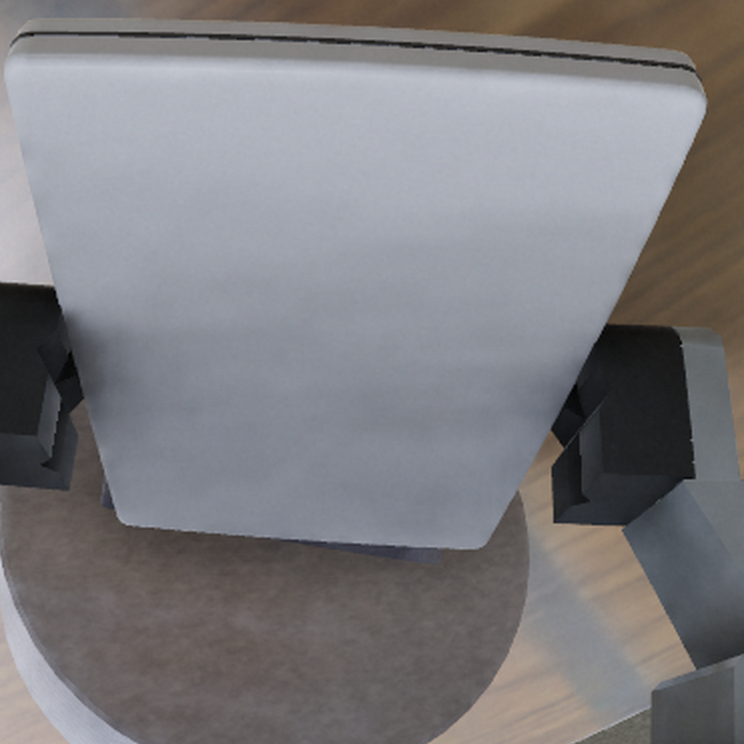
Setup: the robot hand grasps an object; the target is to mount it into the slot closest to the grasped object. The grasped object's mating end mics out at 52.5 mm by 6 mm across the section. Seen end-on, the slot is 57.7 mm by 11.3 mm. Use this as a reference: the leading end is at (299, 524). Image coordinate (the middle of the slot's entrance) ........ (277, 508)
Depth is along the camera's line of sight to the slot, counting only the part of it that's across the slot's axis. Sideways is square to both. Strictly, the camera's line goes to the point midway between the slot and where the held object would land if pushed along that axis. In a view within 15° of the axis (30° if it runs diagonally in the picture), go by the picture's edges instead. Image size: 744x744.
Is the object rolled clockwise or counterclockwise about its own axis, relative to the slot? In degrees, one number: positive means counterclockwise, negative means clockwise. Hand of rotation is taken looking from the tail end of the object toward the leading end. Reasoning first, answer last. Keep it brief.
Across its leading end, its midline runs from (121, 507) to (476, 536)
Matched to the slot, that would run from (122, 505) to (476, 538)
So it's rolled about 1° counterclockwise
=> 1
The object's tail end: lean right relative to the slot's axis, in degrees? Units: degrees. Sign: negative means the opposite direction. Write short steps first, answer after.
Leading end at (299, 524)
50 mm back along its center line: (334, 308)
If it were straight, that would be at (421, 320)
The difference has a component of 82.1 px left
At about 10.06 px/mm, that's 82.1 / 10.06 = 8.2 mm
Its tail end leans asin(8.2 / 50) = 9° that way, so its leading end points right
=> -9
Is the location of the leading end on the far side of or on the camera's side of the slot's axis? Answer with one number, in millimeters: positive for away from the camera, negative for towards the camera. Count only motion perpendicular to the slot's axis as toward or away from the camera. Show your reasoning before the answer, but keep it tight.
Leading end at (299, 524), slot at (277, 508)
Gap along the axis ≈ 22.0 mm
Pushed straight in, it lands at (265, 579)
Its miss has a component of 67.1 px towards the camera
Scale that way ≈ 5.5 px/mm
Offset = 67.1 / 5.5 = 12.2 mm
=> -12.2
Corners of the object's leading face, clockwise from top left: (124, 489), (475, 517), (476, 554), (118, 526)
